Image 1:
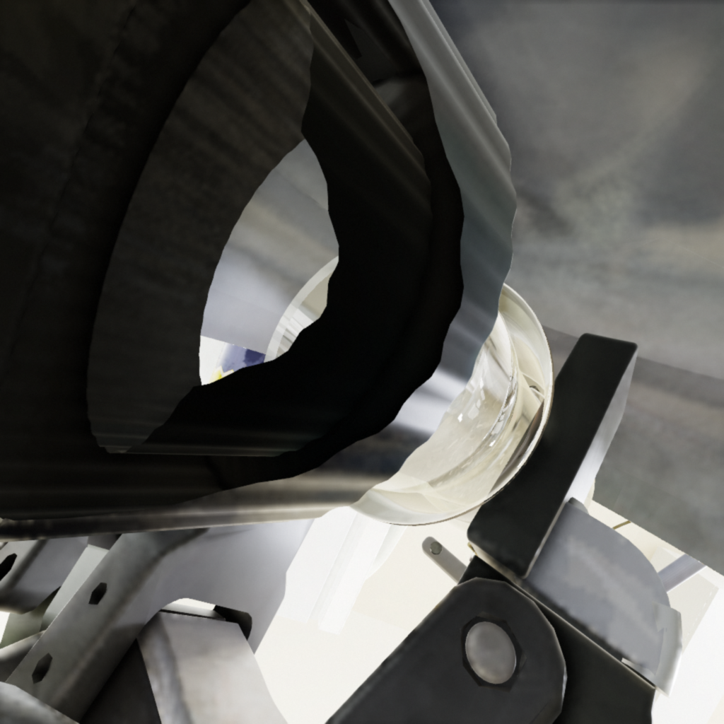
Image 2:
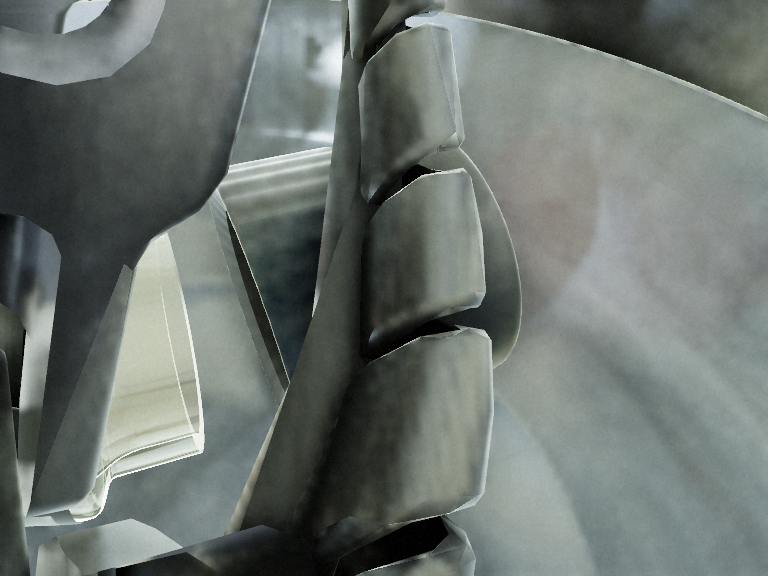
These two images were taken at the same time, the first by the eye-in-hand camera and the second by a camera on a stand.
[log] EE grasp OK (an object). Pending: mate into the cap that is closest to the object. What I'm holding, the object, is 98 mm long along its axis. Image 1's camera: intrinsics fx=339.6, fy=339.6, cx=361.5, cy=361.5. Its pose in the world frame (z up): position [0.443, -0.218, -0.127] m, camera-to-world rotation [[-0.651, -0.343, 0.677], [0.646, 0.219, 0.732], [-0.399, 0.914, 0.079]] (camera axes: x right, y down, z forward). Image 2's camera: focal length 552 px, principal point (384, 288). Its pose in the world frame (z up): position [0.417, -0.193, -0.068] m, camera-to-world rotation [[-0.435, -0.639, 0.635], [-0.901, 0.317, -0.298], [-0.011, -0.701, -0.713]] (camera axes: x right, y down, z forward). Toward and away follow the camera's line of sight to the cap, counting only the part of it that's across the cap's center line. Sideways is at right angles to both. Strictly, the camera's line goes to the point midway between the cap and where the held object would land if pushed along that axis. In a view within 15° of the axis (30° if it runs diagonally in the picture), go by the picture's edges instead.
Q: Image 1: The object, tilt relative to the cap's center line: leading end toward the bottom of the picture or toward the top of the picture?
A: up
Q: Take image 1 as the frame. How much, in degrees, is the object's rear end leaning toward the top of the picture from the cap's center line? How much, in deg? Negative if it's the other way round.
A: -12
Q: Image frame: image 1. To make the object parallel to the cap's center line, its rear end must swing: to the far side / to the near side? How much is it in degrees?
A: 0°
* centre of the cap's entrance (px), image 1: (293, 287)
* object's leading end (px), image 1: (352, 339)
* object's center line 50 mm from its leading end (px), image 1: (473, 435)
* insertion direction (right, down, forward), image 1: [-0.64, -0.22, -0.73]
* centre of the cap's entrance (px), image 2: (254, 319)
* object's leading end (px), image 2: (177, 332)
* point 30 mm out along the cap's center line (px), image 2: (32, 395)
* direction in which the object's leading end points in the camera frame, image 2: [0.89, -0.16, 0.43]
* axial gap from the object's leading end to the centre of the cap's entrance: 10.5 mm
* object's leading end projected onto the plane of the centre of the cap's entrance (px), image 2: (251, 307)
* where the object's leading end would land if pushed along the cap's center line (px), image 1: (284, 311)
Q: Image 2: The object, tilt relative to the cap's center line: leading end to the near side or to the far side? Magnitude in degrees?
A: far side, 8°
